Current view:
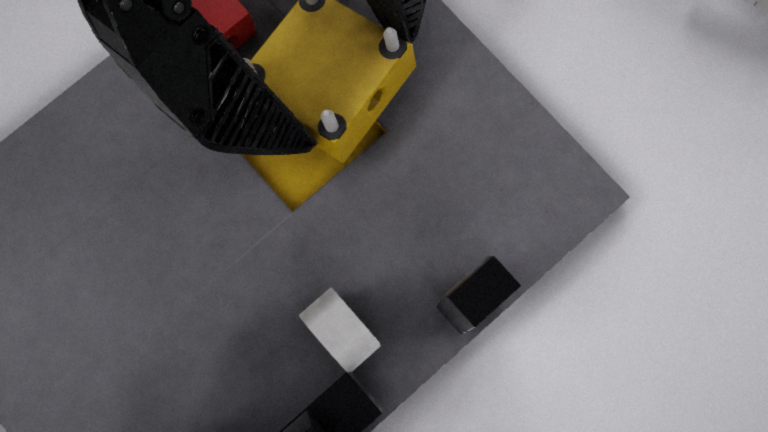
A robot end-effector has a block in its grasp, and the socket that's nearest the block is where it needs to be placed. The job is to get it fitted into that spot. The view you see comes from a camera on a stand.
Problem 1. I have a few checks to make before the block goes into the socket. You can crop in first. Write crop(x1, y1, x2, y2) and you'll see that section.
crop(150, 0, 580, 430)
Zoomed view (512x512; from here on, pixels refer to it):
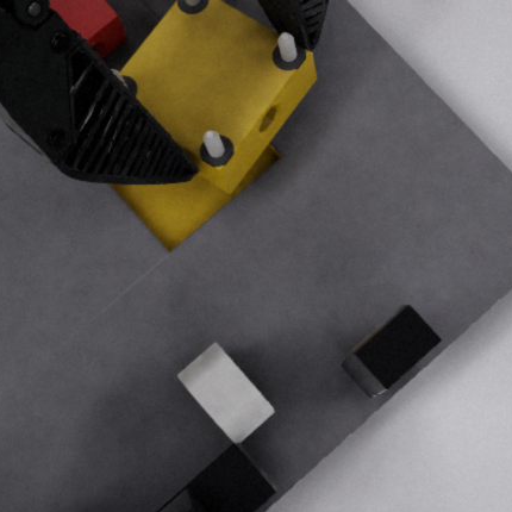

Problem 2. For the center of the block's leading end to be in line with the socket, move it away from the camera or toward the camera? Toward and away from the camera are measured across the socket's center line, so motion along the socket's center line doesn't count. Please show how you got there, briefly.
Bottom at [216, 102], socket at [177, 149]
Gap along the axis ≈ 5.4 mm
Pushed straight in, it lands at [217, 107]
Its miss has a component of 29.2 px away from the camera
Scale that way ≈ 3.01 px/mm
Offset = 29.2 / 3.01 = 9.7 mm
So: toward

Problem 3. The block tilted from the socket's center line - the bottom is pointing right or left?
right

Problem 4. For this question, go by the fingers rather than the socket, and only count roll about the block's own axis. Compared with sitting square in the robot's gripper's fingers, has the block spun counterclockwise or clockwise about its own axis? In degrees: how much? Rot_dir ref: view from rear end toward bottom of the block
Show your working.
Across its bottom, its midline runs from [172, 158] to [258, 46]
Square in the fingers, that would run from [166, 153] to [265, 51]
So it's rolled about 7° counterclockwise
So: counterclockwise, 7°

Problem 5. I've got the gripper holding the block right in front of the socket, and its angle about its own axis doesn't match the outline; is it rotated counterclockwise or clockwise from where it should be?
It's rotated 13° counterclockwise from where it should be.

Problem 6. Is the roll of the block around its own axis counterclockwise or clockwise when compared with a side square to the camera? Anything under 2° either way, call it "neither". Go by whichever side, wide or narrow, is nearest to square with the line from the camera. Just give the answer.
counterclockwise

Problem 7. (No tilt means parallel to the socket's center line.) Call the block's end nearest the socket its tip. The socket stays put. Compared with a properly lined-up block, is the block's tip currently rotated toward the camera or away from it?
The tip is rotated 8° toward the camera.

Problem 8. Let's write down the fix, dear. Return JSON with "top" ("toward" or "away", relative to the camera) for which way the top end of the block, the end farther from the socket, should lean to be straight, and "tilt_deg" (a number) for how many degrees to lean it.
{"top": "toward", "tilt_deg": 8}

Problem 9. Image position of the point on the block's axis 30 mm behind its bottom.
[197, 54]

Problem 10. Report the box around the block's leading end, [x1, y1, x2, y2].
[116, 14, 317, 196]

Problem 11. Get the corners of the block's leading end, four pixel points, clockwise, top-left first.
[202, 14], [317, 81], [231, 196], [116, 122]

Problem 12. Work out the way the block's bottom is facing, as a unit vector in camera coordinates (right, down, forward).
[0.12, 0.30, 0.95]

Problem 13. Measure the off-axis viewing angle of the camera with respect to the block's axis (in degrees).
29°

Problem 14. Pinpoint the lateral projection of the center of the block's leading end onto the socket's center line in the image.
[176, 144]
